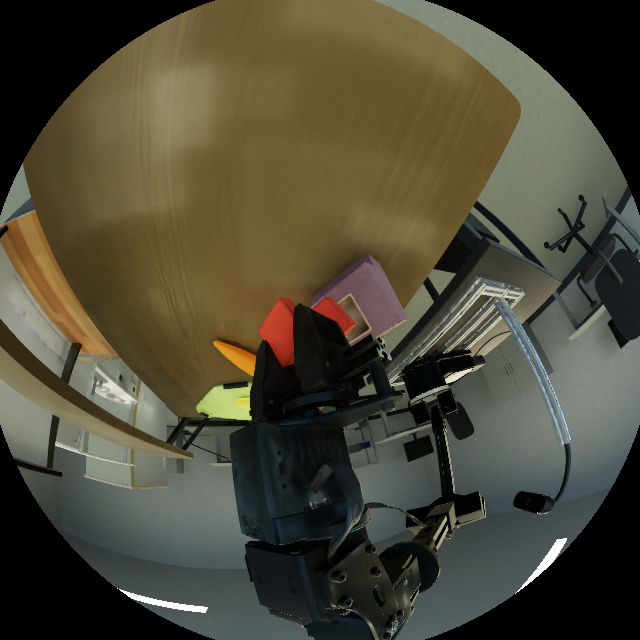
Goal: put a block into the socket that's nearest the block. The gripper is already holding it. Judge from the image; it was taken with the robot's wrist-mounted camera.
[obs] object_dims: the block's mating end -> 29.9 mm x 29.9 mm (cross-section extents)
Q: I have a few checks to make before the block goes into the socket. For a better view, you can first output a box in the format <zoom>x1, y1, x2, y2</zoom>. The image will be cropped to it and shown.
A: <zoom>250, 250, 410, 410</zoom>
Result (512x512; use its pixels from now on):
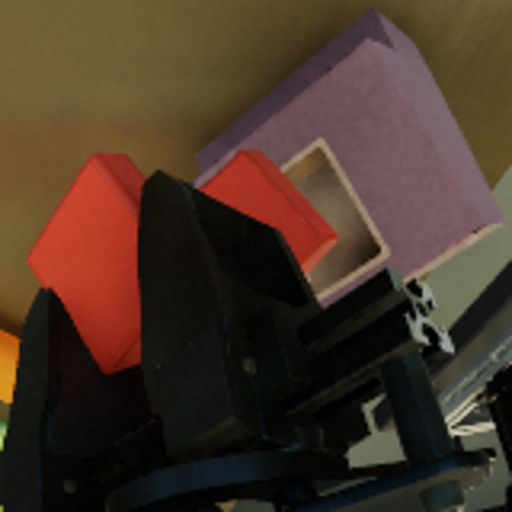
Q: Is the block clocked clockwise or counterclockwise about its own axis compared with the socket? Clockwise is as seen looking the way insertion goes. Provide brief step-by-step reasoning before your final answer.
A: Across its leading end, its midline runs from (227, 190) to (303, 279)
Matched to the socket, that would run from (234, 182) to (295, 286)
So it's rolled about 12° counterclockwise
So: counterclockwise
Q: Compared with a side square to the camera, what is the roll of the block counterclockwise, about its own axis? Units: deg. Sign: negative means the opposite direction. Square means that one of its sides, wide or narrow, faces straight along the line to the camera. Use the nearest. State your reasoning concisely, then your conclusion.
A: Across its leading end, its midline runs from (227, 190) to (303, 279)
Square to the camera, that would run from (251, 173) to (277, 293)
So it's rolled about 33° counterclockwise
So: 33
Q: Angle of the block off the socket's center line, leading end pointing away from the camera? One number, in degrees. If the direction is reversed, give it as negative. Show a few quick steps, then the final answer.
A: Leading end at (264, 233)
50 mm back along its center line: (125, 263)
If it were straight, that would be at (124, 248)
The difference has a component of 1.6 px away from the camera
At about 3.87 px/mm, that's 1.6 / 3.87 = 0.4 mm
Its back end leans asin(0.4 / 50) = 0° that way
So: 0
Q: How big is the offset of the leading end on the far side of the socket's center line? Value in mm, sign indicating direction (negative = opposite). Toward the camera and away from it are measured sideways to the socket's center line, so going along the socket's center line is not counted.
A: -3.7
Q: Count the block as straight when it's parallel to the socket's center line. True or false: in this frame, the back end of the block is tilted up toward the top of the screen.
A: False
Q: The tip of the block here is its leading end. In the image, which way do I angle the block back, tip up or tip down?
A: Tip down
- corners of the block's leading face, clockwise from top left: (261, 146), (342, 236), (266, 318), (195, 230)
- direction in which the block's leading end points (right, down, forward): [0.57, -0.10, 0.81]
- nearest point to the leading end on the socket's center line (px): (252, 236)
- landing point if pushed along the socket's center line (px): (315, 228)
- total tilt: 3°
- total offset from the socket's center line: 3.7 mm
